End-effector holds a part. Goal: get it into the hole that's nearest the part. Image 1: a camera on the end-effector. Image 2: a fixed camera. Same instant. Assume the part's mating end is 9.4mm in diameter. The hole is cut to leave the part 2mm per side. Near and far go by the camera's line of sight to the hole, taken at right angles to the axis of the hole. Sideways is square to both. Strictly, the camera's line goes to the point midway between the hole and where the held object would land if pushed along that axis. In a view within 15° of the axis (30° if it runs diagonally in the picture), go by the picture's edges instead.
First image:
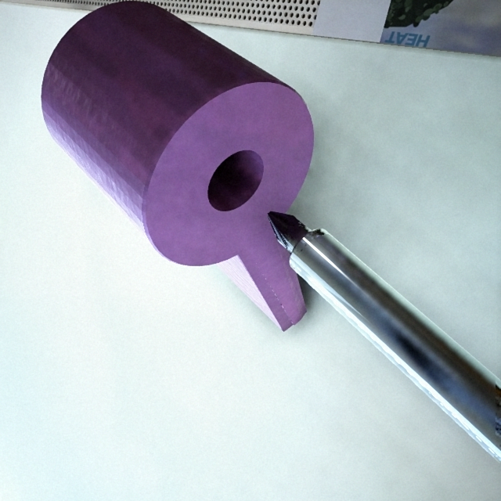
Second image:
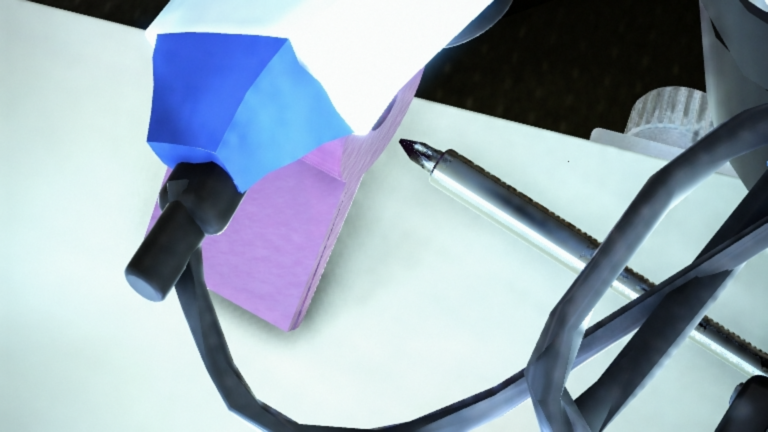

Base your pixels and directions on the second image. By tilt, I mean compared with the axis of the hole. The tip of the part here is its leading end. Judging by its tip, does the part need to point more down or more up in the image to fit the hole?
down
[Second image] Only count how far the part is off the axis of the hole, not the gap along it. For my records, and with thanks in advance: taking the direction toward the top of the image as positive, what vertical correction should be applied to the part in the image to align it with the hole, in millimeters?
+5.8 mm
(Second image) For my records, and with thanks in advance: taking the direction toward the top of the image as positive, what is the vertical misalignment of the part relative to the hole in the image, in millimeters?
-5.8 mm
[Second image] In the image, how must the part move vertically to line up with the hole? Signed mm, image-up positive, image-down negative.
+5.8 mm
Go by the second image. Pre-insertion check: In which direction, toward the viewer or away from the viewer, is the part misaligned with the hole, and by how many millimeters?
Away from the viewer, 3.5 mm
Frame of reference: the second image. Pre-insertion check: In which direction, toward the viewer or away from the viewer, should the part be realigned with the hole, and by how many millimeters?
Toward the viewer, 3.5 mm
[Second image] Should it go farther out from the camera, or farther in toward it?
Farther in toward the camera, 3.5 mm.
